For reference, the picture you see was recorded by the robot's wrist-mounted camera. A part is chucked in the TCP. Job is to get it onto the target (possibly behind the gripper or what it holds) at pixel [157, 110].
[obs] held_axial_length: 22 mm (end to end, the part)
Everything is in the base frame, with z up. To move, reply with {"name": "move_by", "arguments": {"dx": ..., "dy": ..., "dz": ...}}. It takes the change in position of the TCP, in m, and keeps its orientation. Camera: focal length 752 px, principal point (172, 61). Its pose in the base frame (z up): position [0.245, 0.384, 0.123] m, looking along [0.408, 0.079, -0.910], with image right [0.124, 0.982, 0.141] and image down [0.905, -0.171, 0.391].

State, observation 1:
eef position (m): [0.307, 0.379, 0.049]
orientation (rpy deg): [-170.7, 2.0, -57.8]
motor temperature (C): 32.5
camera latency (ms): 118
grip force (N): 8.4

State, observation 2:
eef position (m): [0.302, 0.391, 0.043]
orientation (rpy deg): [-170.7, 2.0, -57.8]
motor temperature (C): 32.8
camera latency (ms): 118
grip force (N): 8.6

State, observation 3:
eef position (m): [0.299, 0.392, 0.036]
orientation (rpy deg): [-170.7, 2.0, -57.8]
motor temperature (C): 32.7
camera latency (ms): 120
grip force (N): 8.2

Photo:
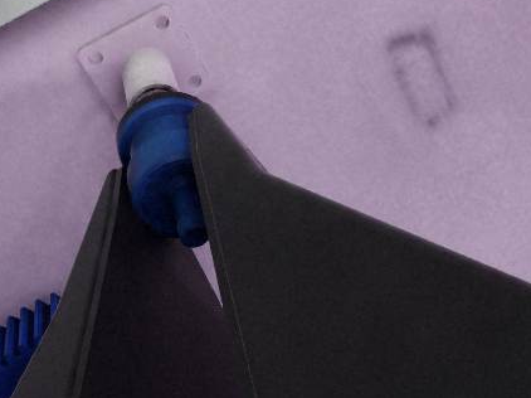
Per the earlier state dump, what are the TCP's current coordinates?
[0.299, 0.392, 0.036]
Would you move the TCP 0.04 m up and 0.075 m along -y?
{"name": "move_by", "arguments": {"dx": 0.000, "dy": -0.075, "dz": 0.040}}
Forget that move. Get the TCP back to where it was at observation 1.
{"name": "move_by", "arguments": {"dx": 0.008, "dy": -0.013, "dz": 0.013}}
